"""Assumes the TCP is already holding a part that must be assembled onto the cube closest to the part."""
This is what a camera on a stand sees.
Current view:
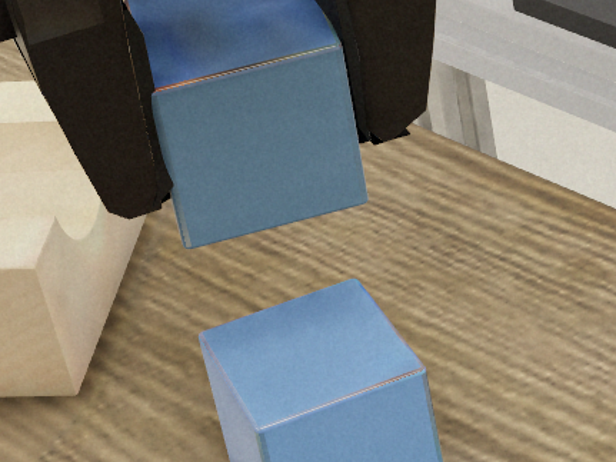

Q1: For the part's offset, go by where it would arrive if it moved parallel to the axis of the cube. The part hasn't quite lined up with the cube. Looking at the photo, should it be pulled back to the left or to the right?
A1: It should be pulled back to the right.

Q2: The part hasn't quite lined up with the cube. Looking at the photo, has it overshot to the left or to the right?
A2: It has overshot to the left.

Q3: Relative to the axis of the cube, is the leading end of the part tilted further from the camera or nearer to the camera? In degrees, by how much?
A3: further, 1 degree

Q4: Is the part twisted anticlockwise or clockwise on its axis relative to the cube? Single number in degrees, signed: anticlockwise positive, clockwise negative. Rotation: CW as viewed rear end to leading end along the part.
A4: -8

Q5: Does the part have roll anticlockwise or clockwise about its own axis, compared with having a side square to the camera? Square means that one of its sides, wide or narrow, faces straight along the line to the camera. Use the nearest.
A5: anticlockwise

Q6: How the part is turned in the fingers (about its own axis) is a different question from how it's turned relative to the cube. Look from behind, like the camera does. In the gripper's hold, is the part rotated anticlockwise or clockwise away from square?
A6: It's rotated clockwise by 7 degrees.

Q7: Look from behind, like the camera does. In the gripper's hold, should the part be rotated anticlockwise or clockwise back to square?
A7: It should be rotated anticlockwise by 7 degrees.

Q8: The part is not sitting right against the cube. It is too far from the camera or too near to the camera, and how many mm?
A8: Too far from the camera, by 11 mm.

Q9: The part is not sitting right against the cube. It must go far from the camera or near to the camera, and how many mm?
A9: Near to the camera, by 11 mm.

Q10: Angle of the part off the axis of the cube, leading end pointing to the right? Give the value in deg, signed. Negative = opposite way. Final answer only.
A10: -1

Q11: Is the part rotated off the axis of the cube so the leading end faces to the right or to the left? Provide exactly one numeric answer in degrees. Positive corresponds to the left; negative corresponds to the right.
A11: 1

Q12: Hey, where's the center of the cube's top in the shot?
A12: (309, 349)

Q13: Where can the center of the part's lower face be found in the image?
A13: (259, 179)

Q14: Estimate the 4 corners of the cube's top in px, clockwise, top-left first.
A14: (194, 331), (359, 272), (427, 368), (255, 432)

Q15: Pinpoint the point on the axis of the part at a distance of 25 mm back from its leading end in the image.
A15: (232, 46)

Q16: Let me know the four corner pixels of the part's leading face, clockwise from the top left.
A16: (153, 153), (330, 109), (371, 205), (185, 252)

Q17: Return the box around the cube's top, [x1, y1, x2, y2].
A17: [194, 272, 427, 432]

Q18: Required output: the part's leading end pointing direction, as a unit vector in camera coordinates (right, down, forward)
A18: [0.11, 0.77, 0.62]

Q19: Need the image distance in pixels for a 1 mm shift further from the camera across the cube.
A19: 3.7

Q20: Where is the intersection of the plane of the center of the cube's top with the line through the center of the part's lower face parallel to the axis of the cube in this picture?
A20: (290, 312)

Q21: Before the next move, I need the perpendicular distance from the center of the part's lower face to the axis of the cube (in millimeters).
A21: 11 mm
